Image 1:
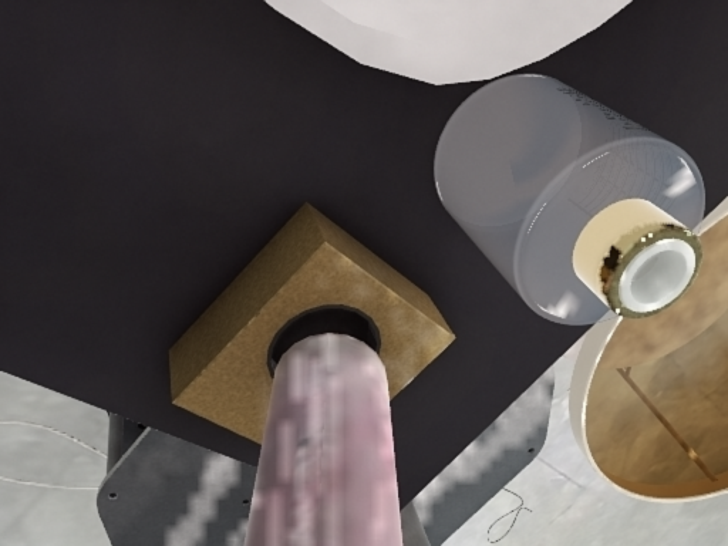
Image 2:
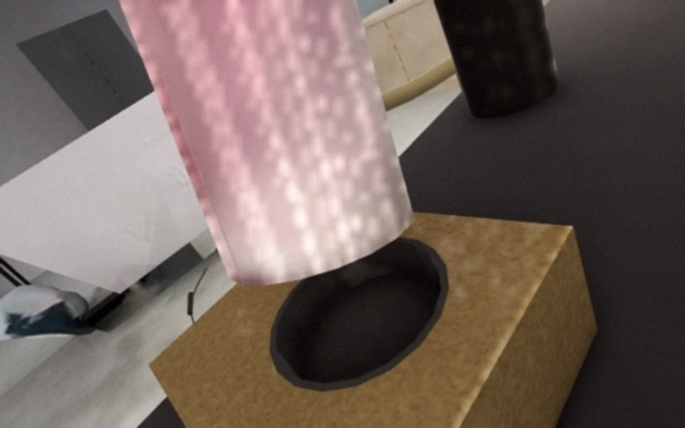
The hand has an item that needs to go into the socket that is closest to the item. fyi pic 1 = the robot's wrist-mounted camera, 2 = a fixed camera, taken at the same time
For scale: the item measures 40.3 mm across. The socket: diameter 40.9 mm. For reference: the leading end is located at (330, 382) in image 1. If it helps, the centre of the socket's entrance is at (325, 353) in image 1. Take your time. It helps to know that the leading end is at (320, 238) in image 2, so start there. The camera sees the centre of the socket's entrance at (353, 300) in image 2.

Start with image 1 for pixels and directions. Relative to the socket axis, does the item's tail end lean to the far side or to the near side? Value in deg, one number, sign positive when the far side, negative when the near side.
-12

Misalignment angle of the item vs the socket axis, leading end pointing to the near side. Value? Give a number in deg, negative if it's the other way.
-12
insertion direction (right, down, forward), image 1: [-0.28, -0.52, 0.81]
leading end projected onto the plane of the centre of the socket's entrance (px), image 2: (355, 293)
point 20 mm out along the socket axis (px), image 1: (337, 387)
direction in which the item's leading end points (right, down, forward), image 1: [-0.02, -0.40, 0.92]

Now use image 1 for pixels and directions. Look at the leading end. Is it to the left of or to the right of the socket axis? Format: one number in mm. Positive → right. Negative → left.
-2

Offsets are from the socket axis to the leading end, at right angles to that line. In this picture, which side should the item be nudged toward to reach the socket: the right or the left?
It should be nudged toward the right.

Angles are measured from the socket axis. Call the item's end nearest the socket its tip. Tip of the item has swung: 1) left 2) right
2

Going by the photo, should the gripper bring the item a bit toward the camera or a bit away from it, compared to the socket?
A bit away from the camera, 1 mm.
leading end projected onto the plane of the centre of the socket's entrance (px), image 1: (319, 353)
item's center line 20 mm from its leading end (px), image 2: (290, 148)
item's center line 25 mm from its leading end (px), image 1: (328, 425)
